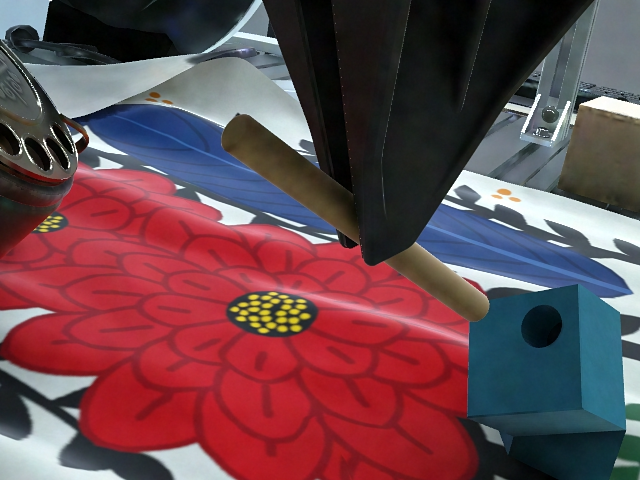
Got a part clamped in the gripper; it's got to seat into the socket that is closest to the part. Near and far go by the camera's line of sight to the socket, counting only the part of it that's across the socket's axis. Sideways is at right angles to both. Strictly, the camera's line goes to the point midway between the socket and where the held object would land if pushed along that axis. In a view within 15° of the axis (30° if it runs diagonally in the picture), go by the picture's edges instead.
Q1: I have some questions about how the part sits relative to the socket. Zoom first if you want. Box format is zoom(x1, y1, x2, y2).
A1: zoom(340, 240, 580, 480)
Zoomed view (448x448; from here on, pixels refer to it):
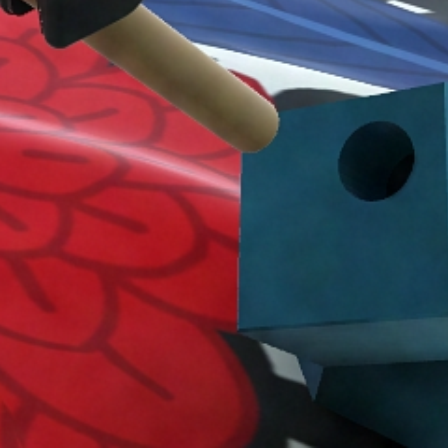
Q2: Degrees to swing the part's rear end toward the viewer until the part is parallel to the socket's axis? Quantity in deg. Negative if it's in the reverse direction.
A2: -0.7
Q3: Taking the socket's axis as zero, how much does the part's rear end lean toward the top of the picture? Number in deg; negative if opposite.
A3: +4.2
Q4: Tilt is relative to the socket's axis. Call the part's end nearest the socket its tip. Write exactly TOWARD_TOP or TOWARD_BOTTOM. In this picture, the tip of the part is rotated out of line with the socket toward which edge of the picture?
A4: TOWARD_BOTTOM
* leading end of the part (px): (255, 127)
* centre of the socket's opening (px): (375, 160)
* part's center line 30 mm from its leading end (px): (134, 39)
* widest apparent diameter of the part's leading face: 58 px
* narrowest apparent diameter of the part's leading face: 47 px
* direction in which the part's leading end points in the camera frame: [0.62, 0.41, 0.67]
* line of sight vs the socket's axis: 33.0 deg
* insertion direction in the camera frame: [0.66, 0.36, 0.66]
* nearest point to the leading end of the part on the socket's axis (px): (272, 99)
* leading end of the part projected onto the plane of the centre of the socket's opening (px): (360, 186)
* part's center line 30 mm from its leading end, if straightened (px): (123, 53)
